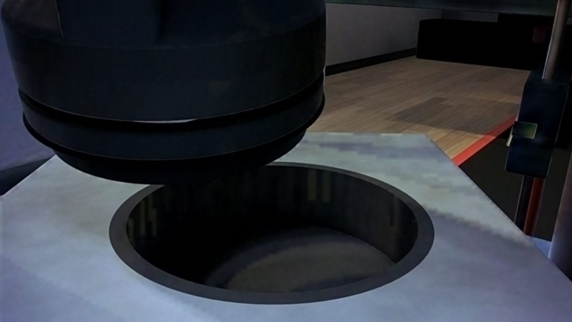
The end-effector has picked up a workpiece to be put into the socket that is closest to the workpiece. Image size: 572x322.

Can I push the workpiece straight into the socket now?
Not yet. Swing the workpiece's upper end 11 degrees away from the viewer, pivoting on its lower end. Shift the workpiece 24.8 mm to the right and 10.9 mm toward the viewer. Then guide it straight in.
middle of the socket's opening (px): (274, 212)
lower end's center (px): (184, 117)
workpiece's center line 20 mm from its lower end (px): (177, 47)
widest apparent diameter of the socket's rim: 292 px
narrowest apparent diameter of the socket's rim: 127 px
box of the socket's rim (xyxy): [126, 165, 418, 292]
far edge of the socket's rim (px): (265, 165)
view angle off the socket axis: 65 degrees
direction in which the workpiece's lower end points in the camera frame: [-0.03, 0.85, 0.52]
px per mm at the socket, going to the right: 3.5
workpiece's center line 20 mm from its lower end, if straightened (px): (180, 44)
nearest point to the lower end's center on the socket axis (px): (276, 127)
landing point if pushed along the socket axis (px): (188, 199)
